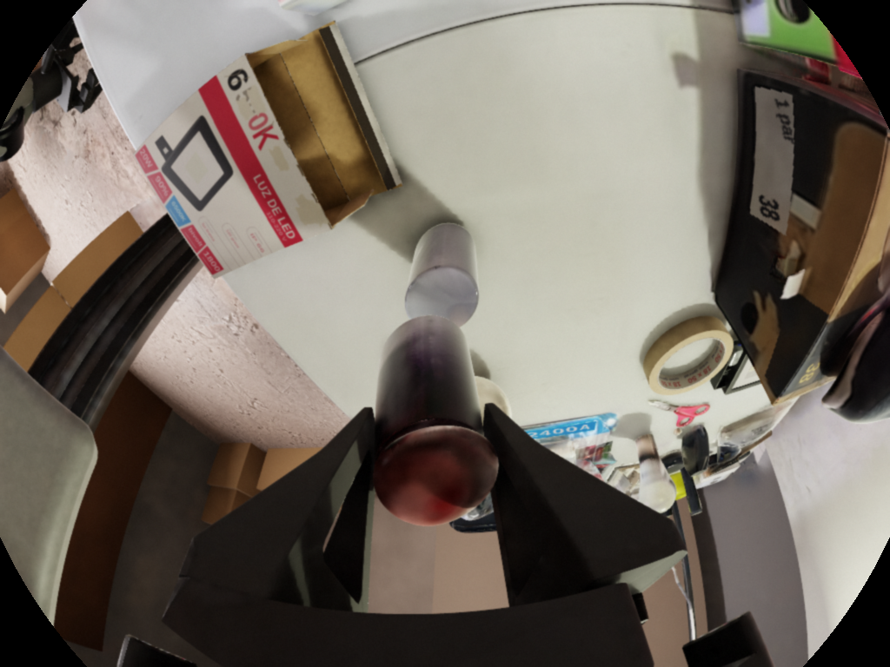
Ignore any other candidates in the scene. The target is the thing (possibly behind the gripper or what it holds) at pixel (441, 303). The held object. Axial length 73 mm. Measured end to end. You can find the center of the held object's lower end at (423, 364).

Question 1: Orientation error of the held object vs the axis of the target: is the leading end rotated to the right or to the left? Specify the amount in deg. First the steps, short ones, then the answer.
Leading end at (423, 364)
50 mm back along its center line: (428, 446)
If it were straight, that would be at (413, 469)
The difference has a component of 13.4 px to the right
At about 2.89 px/mm, that's 13.4 / 2.89 = 4.6 mm
Its rear end leans asin(4.6 / 50) = 5° that way, so its leading end points to the left
So: 5° left
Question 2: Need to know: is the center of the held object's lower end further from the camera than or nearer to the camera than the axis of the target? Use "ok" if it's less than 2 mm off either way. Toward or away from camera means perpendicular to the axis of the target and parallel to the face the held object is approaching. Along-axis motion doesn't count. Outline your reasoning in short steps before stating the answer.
Leading end at (423, 364), target at (441, 303)
Gap along the axis ≈ 42.6 mm
Pushed straight on, it lands at (430, 302)
Its miss has a component of 0.2 px nearer to the camera
Scale that way ≈ 1.41 px/mm
Offset = 0.2 / 1.41 = 0.1 mm
So: ok
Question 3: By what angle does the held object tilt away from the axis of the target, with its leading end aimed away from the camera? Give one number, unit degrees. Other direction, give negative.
+18
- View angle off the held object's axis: 33°
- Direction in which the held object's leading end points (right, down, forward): [-0.08, -0.47, 0.88]
